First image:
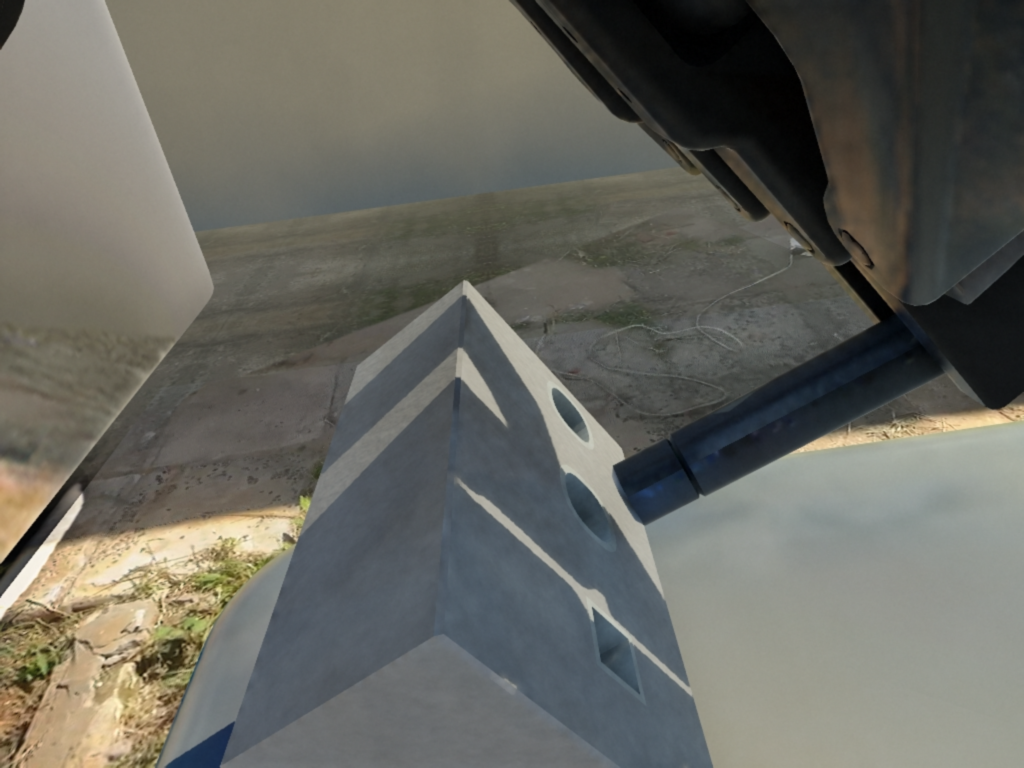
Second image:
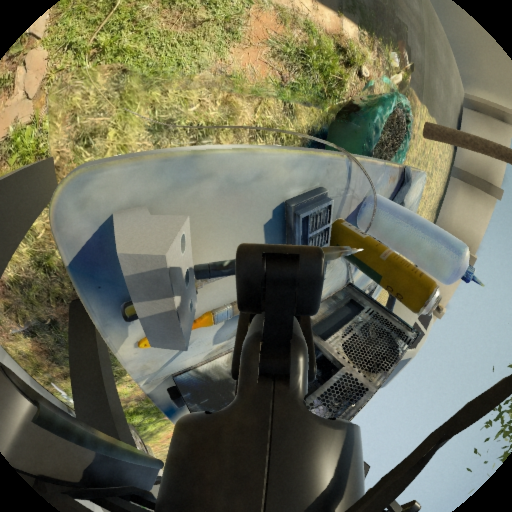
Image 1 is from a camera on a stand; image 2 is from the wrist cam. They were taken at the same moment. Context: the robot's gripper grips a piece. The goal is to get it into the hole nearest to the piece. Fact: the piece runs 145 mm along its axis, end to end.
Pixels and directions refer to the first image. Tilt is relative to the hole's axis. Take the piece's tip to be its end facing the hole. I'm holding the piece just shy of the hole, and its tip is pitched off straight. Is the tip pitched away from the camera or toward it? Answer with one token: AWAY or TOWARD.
TOWARD

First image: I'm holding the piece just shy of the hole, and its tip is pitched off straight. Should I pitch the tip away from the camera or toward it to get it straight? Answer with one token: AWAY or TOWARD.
AWAY

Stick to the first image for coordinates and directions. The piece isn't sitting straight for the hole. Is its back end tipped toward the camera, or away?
Away

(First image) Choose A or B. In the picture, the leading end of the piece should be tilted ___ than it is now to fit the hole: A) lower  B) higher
A

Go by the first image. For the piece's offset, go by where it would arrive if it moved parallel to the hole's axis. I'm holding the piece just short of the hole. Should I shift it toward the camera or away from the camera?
I should shift it toward the camera.

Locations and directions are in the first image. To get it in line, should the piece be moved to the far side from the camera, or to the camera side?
To the camera side, 4.2 mm.

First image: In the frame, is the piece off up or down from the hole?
down

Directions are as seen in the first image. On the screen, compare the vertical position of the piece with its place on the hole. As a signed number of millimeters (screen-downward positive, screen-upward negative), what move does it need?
-1.9 mm
